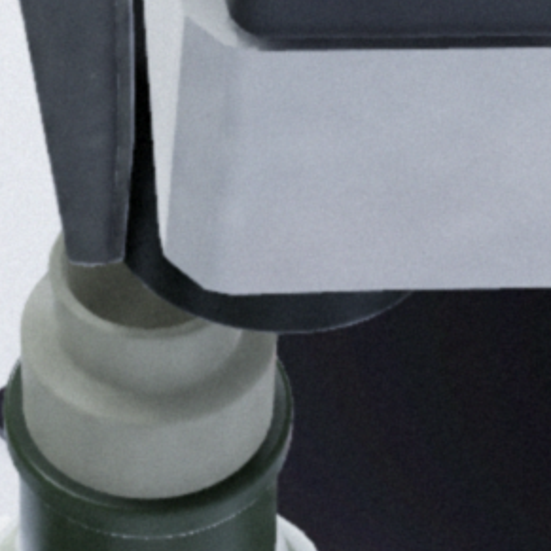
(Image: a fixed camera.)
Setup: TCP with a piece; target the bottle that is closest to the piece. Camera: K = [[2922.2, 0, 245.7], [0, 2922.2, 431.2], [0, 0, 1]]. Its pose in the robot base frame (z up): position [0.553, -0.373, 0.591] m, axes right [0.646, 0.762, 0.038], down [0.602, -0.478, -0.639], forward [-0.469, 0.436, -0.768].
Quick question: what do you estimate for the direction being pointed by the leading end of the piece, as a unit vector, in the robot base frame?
[0.09, -0.08, -0.99]
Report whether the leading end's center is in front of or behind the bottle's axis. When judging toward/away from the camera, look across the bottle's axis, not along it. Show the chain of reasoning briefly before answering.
Leading end at [276, 225], bottle at [149, 262]
Gap along the axis ≈ 7.9 mm
Pushed straight on, it lands at [272, 284]
Its miss has a component of 16.9 px toward the viewer
Scale that way ≈ 7.84 px/mm
Offset = 16.9 / 7.84 = 2.2 mm
So: In front
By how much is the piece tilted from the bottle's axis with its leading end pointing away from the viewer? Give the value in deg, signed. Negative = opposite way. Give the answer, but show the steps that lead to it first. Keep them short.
If it were straight, the piece would be seen about 44° from end-on
It's seen about 51° from end-on
Its top leans 51 - 44 = 7° away from the viewer, so its leading end points toward the viewer
So: -7
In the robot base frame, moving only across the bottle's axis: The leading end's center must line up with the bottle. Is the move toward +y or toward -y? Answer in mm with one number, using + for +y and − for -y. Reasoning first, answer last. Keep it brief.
Move to the right ≈ -11.6 mm, along [0.66, 0.75, 0.00]
Move away from the viewer ≈ 2.2 mm, along [-0.75, 0.66, 0.00]
y: -11.6 × 0.75 + 2.2 × 0.66 = -7.2 mm
So: -7.2
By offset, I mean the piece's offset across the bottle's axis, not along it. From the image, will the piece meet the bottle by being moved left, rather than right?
Yes
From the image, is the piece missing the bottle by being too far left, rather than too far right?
No
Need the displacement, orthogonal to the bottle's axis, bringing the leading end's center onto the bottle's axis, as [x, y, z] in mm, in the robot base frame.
[-9.3, -7.3, 0.0]
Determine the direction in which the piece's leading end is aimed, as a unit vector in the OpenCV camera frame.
[-0.04, 0.73, 0.69]
